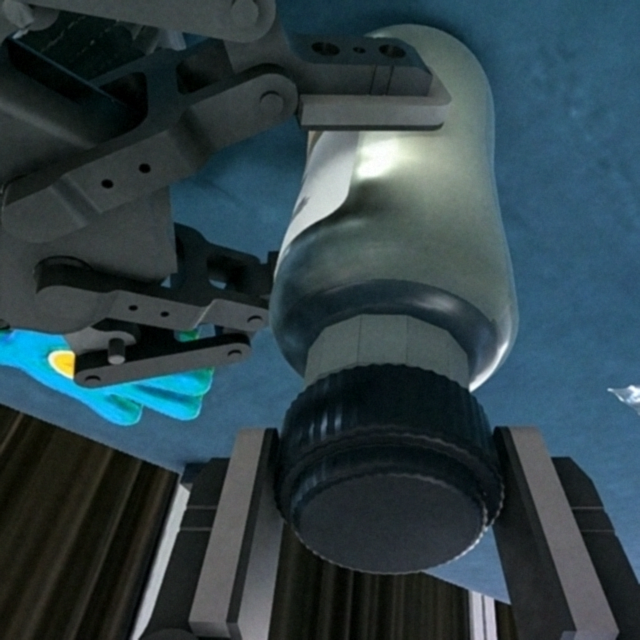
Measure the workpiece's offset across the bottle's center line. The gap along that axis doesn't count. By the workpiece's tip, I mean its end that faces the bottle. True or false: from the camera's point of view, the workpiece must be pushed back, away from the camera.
True
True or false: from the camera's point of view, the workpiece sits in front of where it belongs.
True
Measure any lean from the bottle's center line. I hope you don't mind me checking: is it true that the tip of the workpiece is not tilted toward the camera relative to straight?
Yes
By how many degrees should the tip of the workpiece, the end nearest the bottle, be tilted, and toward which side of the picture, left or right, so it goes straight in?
5° to the right
